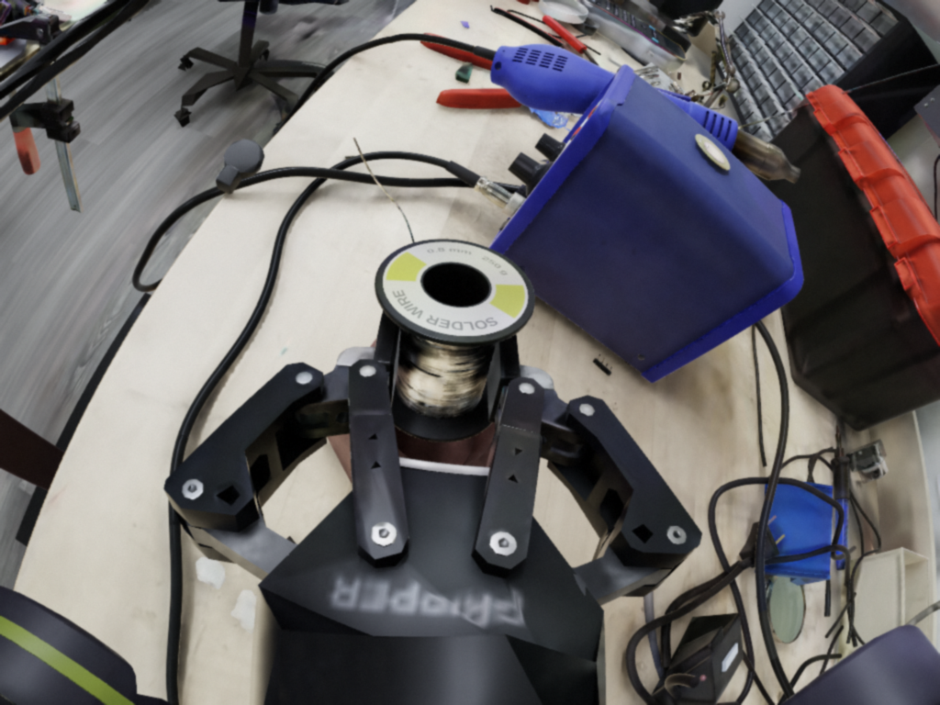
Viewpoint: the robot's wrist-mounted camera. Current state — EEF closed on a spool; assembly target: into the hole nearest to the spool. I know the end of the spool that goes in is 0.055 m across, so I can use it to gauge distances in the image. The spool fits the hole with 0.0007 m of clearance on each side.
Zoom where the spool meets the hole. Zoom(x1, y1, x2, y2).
zoom(270, 130, 770, 630)
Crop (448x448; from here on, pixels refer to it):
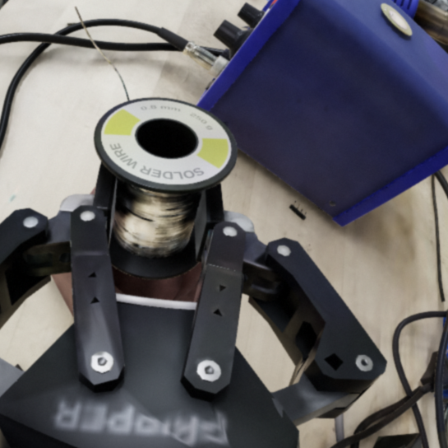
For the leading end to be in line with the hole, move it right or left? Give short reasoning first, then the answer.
Leading end at (151, 230), hole at (152, 246)
Gap along the axis ≈ 11.1 mm
Pushed straight in, it lands at (143, 238)
Its miss has a component of 9.7 px left
Scale that way ≈ 1.97 px/mm
Offset = 9.7 / 1.97 = 4.9 mm
=> Right
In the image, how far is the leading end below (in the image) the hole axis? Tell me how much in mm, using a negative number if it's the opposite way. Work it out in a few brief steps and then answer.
Leading end at (151, 230), hole at (152, 246)
Gap along the axis ≈ 11.1 mm
Pushed straight in, it lands at (143, 238)
Its miss has a component of 7.0 px up in the image
Scale that way ≈ 1.93 px/mm
Offset = 7.0 / 1.93 = 3.6 mm
=> -3.6
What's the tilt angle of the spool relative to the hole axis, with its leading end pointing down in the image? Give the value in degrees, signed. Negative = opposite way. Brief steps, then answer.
Leading end at (151, 230)
50 mm back along its center line: (165, 146)
If it were straight, that would be at (198, 181)
The difference has a component of 32.5 px up in the image
At about 2.29 px/mm, that's 32.5 / 2.29 = 14.2 mm
Its rear end leans asin(14.2 / 50) = 16° that way, so its leading end points down in the image
=> 16
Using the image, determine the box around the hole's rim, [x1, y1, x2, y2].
[96, 193, 204, 303]
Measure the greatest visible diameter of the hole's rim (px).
116 px
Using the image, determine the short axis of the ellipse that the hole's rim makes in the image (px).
101 px
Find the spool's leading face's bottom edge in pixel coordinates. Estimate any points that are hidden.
(151, 280)
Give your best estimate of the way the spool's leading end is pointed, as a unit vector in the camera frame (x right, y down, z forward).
[-0.15, 0.68, 0.71]
